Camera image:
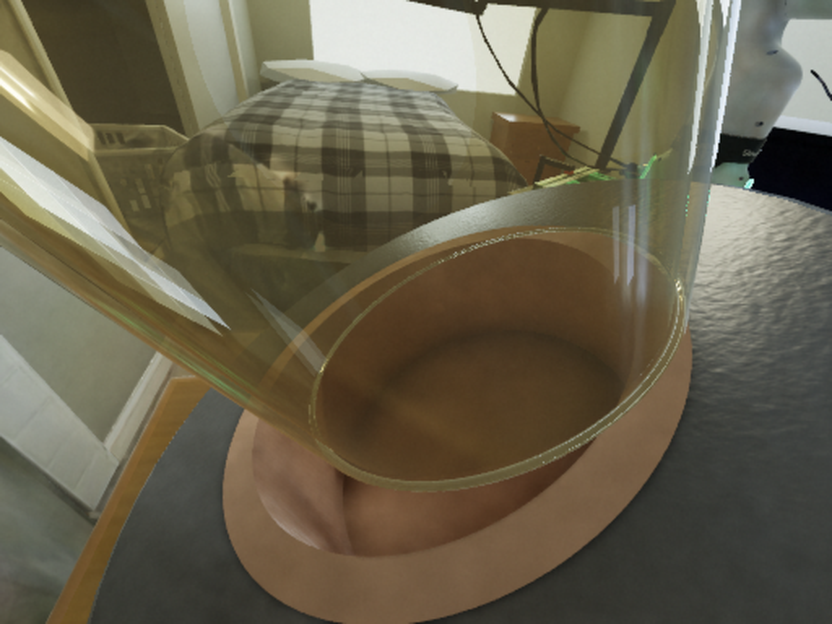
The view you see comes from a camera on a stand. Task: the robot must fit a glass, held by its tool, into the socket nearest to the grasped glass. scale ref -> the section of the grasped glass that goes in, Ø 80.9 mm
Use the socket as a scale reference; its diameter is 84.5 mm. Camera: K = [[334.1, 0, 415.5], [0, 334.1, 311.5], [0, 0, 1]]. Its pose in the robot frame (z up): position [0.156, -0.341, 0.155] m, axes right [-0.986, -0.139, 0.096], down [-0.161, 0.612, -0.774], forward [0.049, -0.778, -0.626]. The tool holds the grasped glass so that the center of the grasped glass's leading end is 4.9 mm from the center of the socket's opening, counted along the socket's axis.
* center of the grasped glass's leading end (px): [463, 320]
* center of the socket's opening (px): [415, 339]
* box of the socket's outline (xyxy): [253, 238, 635, 556]
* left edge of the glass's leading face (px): [310, 402]
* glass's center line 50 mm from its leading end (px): [322, 25]
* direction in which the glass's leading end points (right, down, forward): [0.44, 0.79, 0.44]
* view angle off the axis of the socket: 56°
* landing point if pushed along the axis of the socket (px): [472, 337]
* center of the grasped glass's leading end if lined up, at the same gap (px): [406, 324]
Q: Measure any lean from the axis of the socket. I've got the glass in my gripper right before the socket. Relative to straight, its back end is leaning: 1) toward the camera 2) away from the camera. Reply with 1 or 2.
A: 2
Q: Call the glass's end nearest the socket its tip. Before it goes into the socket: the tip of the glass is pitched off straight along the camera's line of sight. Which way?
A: Toward the lens
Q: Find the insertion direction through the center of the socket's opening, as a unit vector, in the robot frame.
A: [-0.52, 0.01, -0.86]
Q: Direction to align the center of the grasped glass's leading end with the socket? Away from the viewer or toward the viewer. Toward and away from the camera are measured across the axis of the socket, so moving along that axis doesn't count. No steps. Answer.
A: away
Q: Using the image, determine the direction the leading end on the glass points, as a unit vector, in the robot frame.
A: [-0.53, 0.08, -0.84]
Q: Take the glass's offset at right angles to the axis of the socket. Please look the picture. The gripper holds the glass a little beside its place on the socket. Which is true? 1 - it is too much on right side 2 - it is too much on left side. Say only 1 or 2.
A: 1
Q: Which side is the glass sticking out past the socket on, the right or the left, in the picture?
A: right
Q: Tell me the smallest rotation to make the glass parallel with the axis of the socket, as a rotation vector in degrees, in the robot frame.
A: [-3, -1, 2]
